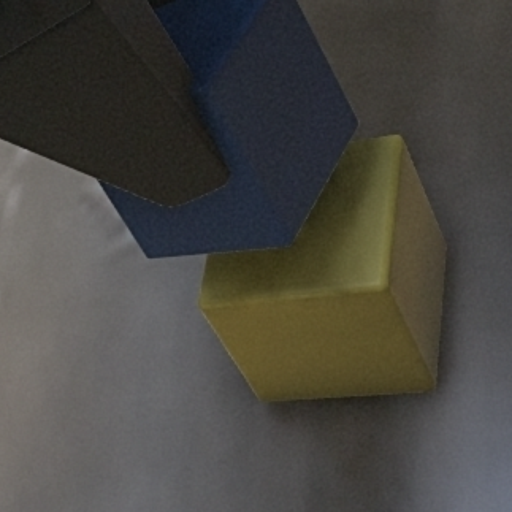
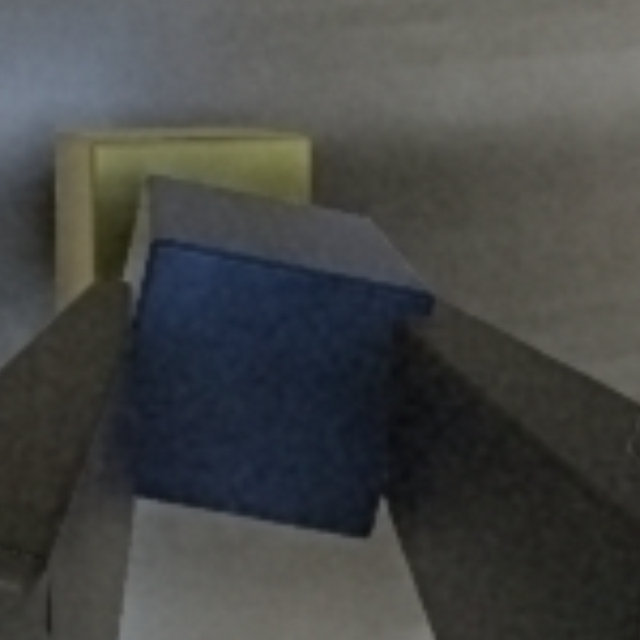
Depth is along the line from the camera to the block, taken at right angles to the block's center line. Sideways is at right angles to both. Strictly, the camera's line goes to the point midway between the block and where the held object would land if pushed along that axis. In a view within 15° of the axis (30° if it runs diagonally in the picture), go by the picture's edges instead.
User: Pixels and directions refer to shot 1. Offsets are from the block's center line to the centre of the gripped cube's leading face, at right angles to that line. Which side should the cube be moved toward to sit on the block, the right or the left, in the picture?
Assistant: right
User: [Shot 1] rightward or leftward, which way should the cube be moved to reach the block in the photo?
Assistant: rightward
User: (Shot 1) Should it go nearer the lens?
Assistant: Yes
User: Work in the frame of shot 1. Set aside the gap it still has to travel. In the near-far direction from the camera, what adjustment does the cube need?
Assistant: Move it nearer the camera.
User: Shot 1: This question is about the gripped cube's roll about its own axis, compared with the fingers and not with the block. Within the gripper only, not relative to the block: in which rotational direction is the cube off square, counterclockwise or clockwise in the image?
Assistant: Clockwise
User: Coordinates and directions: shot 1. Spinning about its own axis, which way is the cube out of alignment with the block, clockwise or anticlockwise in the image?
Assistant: It's out clockwise.
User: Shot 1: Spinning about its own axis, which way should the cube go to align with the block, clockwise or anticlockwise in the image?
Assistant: It should go anticlockwise.
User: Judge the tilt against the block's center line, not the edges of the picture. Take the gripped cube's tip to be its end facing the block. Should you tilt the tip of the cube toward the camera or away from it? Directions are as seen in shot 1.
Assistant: away
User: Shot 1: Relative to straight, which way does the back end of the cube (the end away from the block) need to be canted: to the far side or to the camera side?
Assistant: Camera side
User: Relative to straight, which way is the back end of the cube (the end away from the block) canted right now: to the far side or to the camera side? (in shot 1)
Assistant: Far side
